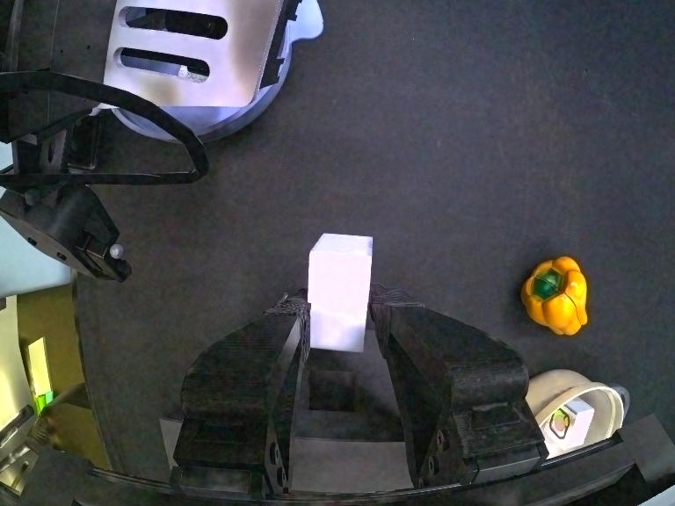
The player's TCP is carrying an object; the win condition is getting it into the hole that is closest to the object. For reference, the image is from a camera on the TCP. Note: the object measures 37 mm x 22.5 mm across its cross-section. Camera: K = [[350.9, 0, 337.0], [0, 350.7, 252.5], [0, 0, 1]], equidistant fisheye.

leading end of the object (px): (339, 330)
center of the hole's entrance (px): (332, 388)
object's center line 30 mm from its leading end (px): (343, 264)
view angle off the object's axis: 63°
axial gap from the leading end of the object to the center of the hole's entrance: 27.7 mm
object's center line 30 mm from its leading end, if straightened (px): (342, 262)
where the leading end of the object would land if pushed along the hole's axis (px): (335, 387)
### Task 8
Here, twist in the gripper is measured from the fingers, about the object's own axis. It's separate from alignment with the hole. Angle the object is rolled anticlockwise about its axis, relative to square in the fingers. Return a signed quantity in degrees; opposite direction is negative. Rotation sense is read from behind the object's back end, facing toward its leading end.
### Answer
-8
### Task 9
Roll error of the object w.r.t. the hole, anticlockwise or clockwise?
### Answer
clockwise
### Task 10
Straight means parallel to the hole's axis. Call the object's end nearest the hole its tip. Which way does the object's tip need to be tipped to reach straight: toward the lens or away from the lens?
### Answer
Toward the lens, by 8°.
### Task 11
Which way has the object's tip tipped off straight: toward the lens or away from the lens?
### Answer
Away from the lens, by 8°.
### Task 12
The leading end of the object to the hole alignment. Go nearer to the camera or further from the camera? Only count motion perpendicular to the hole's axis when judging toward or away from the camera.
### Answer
nearer
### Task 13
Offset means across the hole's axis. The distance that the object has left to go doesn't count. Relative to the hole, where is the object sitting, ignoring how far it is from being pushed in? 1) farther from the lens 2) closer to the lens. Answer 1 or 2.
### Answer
1
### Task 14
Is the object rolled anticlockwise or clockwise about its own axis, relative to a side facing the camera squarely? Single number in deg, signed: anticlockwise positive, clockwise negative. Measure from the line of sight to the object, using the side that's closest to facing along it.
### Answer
-4
